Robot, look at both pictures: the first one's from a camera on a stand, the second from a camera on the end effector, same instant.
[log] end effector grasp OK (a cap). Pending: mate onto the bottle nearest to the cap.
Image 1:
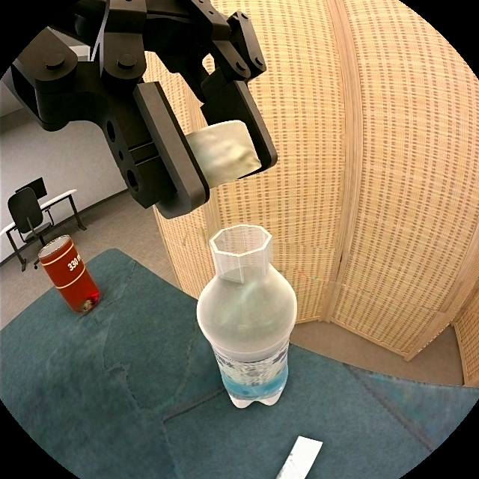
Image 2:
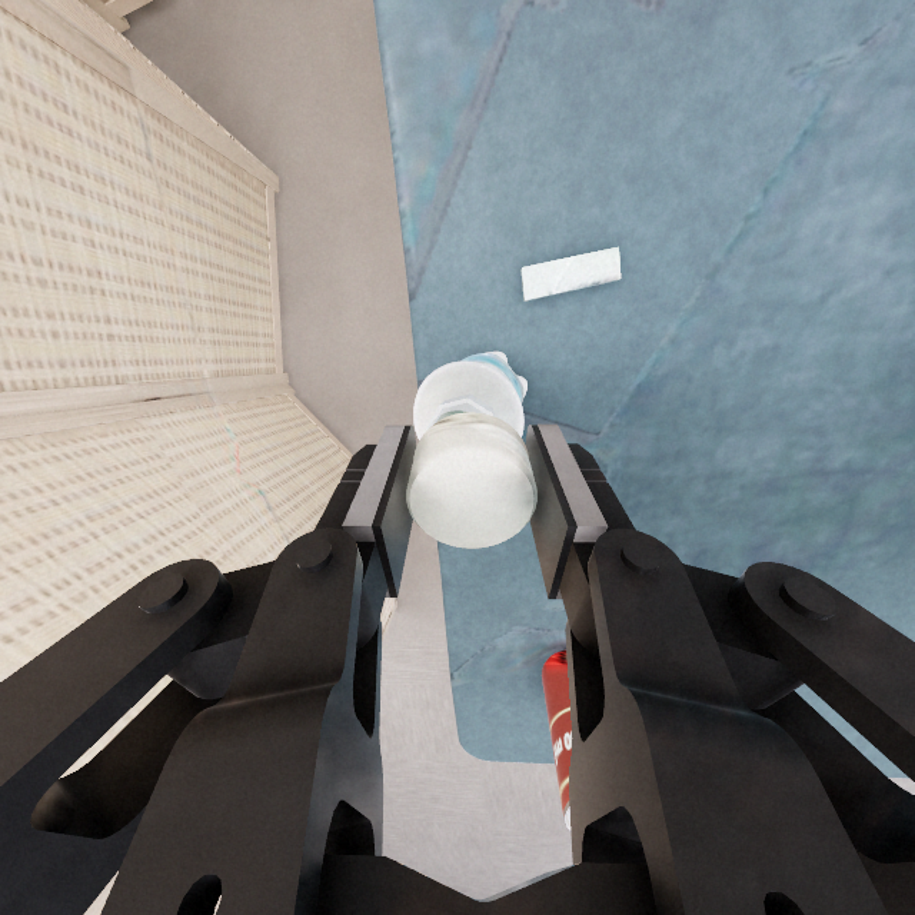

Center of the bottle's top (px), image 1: (240, 238)
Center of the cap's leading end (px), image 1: (218, 180)
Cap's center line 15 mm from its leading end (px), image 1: (203, 141)
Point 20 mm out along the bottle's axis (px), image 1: (234, 191)
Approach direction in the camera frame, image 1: [0.11, 0.86, 0.50]
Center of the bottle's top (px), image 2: (462, 435)
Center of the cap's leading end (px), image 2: (470, 465)
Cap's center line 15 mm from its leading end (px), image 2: (471, 499)
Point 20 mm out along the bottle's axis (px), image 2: (455, 451)
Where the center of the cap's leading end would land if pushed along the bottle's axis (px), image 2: (475, 441)
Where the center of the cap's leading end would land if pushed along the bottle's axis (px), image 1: (228, 242)

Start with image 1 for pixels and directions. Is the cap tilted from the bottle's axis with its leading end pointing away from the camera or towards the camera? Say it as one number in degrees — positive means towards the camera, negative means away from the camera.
6

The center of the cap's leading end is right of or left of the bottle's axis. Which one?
Left

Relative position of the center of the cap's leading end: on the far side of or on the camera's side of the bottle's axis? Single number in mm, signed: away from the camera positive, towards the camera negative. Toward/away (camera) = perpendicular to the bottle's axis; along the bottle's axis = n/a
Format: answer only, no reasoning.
-1.8

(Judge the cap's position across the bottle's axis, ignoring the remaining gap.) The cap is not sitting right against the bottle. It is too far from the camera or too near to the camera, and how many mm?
Too near to the camera, by 1.8 mm.
